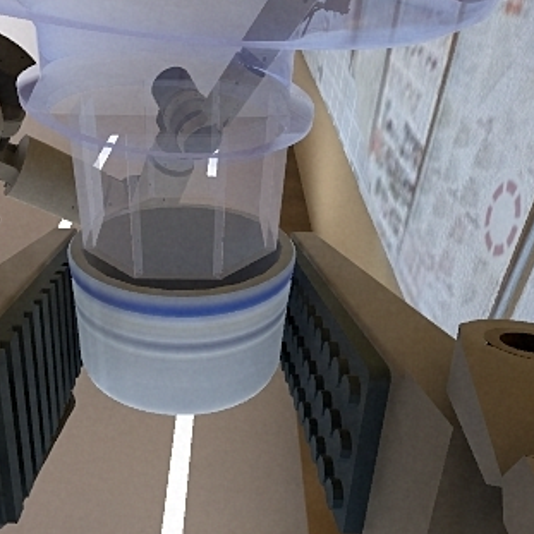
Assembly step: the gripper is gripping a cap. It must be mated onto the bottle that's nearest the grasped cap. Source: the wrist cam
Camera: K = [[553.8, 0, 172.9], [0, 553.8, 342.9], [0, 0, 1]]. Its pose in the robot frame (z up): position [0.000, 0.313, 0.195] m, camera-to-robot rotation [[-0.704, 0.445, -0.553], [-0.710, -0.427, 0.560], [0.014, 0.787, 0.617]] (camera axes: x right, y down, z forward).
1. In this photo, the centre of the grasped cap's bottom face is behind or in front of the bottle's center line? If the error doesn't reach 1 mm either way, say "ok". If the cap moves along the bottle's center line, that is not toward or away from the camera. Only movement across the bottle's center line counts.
Behind
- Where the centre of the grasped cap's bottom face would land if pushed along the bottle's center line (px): (181, 226)
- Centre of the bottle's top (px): (181, 231)
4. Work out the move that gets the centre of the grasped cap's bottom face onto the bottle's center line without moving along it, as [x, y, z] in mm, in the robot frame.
[1.2, -1.1, 0.0]
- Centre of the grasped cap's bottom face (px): (181, 242)
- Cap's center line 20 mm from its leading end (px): (180, 351)
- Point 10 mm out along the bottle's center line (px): (181, 289)
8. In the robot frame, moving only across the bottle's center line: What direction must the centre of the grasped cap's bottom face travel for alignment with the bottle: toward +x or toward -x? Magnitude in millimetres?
+x, 1.2 mm
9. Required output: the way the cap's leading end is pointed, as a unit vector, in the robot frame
[-0.06, 0.03, -1.00]
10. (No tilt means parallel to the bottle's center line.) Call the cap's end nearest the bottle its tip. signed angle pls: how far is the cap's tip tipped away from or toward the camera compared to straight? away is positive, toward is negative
+4°
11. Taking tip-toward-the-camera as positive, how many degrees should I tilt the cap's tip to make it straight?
4 degrees
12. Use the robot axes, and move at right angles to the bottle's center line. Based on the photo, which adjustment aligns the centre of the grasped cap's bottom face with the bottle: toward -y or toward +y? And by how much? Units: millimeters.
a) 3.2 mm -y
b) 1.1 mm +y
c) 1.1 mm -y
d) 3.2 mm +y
c
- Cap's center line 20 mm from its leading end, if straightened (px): (182, 346)
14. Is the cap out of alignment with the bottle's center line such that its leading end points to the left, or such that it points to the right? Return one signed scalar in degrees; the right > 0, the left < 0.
1
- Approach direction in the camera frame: [-0.01, -0.79, -0.62]
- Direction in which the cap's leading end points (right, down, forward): [0.00, -0.83, -0.56]
